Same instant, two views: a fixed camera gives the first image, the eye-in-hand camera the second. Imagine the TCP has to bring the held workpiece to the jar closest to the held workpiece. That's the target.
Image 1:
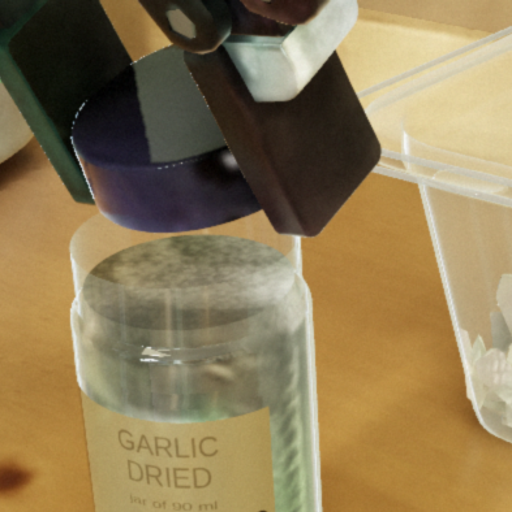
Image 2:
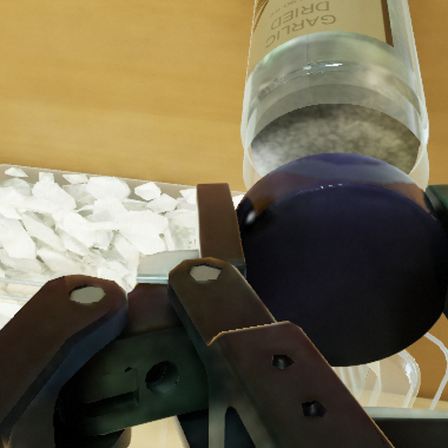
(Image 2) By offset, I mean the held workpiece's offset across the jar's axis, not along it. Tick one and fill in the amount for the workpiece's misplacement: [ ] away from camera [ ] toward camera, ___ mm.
Away from camera, 10.1 mm
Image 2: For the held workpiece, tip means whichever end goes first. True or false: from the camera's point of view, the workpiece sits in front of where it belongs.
False
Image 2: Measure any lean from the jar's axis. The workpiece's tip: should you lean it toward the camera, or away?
toward
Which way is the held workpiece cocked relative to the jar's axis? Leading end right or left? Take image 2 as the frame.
Left
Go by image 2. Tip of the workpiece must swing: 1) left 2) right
2
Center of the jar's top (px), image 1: (187, 279)
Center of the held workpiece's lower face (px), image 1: (217, 157)
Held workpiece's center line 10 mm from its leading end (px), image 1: (200, 107)
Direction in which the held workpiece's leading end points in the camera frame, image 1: [0.34, 0.78, 0.52]
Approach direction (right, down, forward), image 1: [0.12, 0.88, 0.46]
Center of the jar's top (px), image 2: (333, 149)
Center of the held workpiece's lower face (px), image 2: (331, 244)
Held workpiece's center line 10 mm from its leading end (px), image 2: (338, 273)
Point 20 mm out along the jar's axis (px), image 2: (334, 214)
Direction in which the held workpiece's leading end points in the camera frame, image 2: [0.08, -0.41, 0.91]
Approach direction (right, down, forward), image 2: [0.15, -0.62, 0.77]
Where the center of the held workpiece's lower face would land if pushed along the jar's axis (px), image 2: (330, 182)
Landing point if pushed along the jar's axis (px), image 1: (224, 257)
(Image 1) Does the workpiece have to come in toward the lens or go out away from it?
in
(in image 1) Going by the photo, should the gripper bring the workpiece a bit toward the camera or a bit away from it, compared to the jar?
A bit toward the camera, 7.6 mm.
